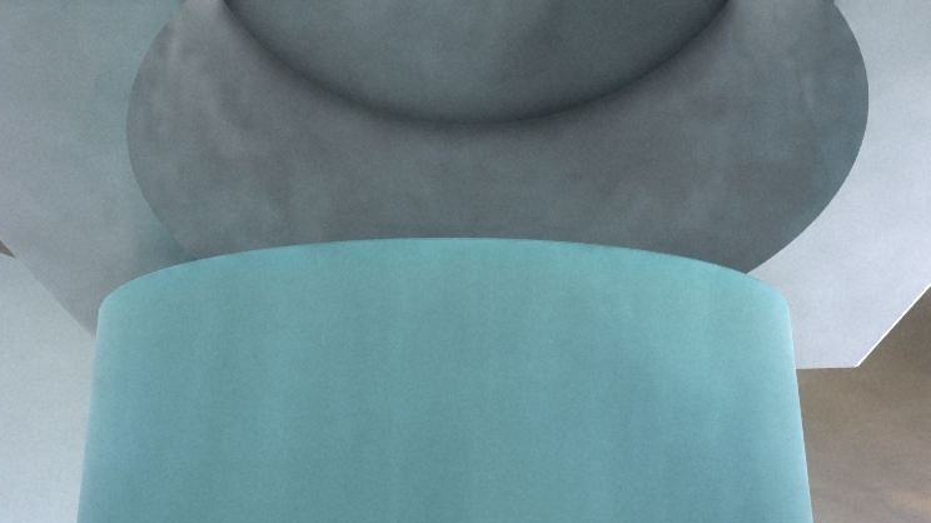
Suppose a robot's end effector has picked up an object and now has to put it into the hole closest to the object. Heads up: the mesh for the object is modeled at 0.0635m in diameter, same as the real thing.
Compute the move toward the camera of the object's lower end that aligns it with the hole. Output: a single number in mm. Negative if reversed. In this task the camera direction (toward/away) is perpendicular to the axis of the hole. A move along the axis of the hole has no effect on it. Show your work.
Leading end at x=444, y=332, hole at x=492, y=194
Gap along the axis ≈ 8.6 mm
Pushed straight in, it lands at x=444, y=258
Its miss has a component of 62.8 px away from the camera
Scale that way ≈ 5.55 px/mm
Offset = 62.8 / 5.55 = 11.3 mm
=> 11.3

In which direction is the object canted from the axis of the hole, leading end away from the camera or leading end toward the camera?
Toward

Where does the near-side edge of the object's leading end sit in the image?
x=425, y=235

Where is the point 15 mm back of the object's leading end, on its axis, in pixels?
x=445, y=489

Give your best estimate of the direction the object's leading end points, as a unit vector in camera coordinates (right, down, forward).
[-0.01, -0.96, 0.26]

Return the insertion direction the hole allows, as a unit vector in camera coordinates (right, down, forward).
[-0.01, -0.86, 0.50]

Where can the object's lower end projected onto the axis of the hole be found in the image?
x=496, y=274

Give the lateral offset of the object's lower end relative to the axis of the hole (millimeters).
12.3 mm
